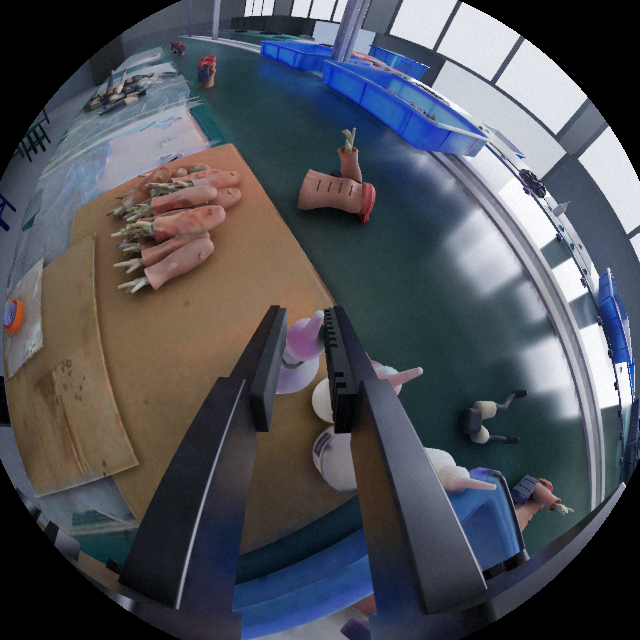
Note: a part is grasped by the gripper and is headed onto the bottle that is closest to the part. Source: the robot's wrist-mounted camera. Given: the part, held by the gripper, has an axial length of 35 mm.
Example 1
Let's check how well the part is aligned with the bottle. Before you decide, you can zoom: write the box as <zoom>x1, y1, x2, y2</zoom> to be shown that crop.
<zoom>260, 290, 360, 390</zoom>
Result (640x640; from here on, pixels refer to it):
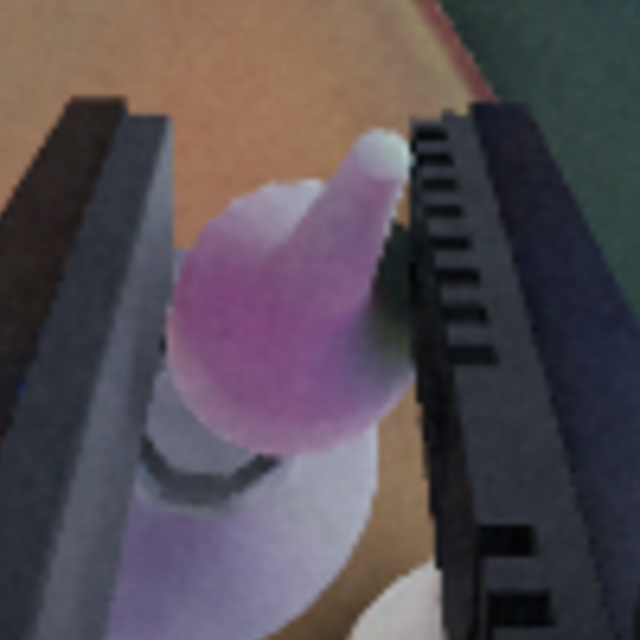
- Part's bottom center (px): [285, 340]

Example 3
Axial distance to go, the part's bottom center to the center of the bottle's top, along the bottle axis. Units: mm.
Can't tell exactly when looking along the axis: roughly 0 to 4 mm. A look from the side would settle it.
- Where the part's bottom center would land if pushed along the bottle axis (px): [282, 345]

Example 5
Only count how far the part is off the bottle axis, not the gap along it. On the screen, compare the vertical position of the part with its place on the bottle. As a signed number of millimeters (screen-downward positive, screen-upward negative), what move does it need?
+4.5 mm

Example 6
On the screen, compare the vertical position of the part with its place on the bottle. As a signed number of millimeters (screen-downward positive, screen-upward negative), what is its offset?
-4.5 mm

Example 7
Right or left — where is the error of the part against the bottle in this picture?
Right

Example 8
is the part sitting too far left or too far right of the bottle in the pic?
too far right
